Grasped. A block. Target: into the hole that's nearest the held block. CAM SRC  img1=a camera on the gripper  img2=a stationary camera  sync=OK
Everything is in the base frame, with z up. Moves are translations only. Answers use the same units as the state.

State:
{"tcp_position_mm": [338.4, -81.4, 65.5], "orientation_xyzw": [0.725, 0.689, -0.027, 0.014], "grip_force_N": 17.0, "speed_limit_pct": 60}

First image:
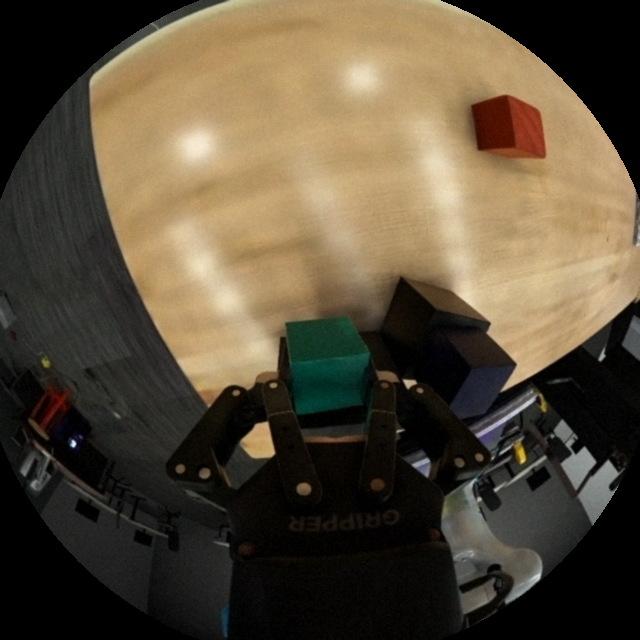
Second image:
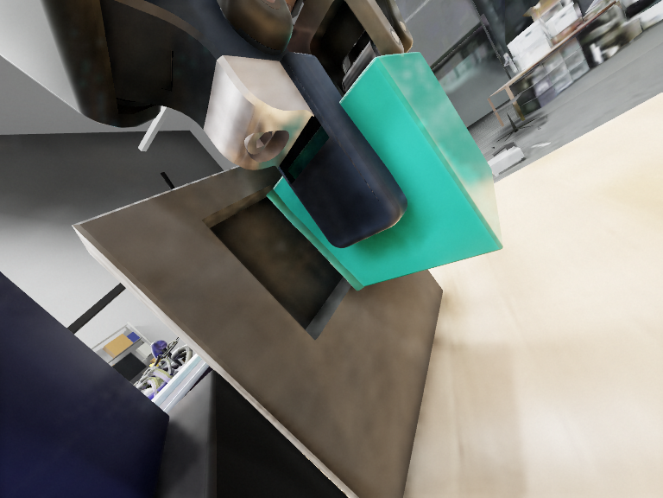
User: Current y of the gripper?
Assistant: -81.4
